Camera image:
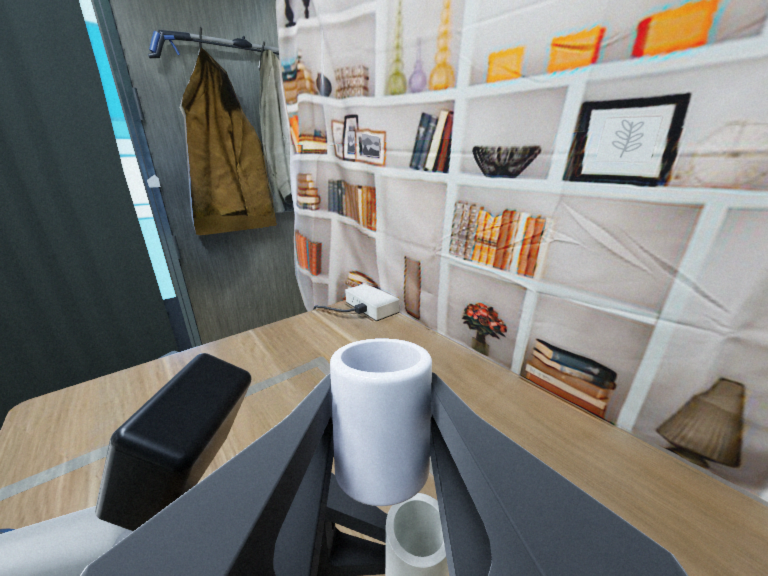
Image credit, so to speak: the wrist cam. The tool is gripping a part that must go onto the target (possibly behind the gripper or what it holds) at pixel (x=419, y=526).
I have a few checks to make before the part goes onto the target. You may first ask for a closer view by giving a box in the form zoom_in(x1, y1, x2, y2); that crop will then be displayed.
zoom_in(210, 186, 600, 576)
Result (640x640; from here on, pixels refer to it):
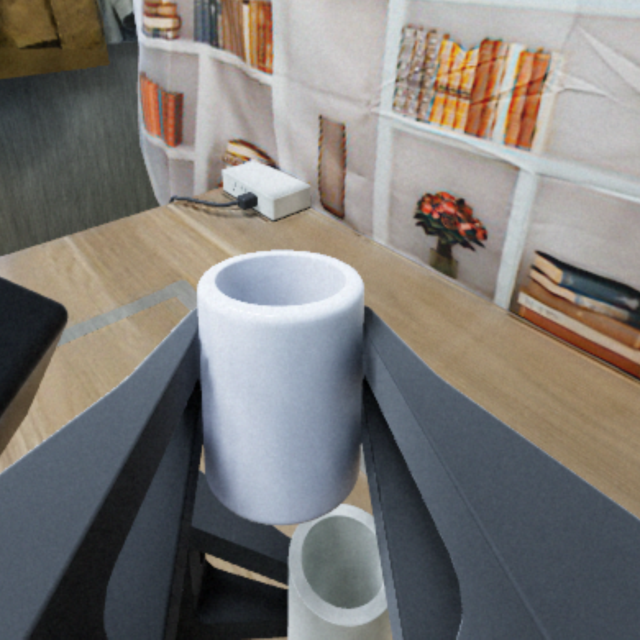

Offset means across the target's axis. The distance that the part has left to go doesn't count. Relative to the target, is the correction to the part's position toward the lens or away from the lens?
Toward the lens

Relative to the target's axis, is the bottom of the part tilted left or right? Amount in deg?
right, 1°

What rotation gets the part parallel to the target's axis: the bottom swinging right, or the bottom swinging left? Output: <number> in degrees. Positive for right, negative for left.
-1

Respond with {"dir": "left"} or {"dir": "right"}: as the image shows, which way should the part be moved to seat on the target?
{"dir": "right"}

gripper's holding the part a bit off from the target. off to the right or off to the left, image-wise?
to the left

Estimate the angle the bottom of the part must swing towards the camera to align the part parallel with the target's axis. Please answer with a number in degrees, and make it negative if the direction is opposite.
-12

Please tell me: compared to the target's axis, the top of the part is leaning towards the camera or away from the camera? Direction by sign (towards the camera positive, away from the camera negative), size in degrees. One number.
-12

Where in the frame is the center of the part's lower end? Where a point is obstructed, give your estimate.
(282, 460)

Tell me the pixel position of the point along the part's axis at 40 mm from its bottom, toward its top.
(280, 287)

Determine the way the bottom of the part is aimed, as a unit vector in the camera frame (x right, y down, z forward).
[0.01, 0.98, 0.18]

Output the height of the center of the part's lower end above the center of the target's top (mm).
29.9 mm

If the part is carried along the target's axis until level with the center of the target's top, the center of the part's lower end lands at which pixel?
(283, 548)
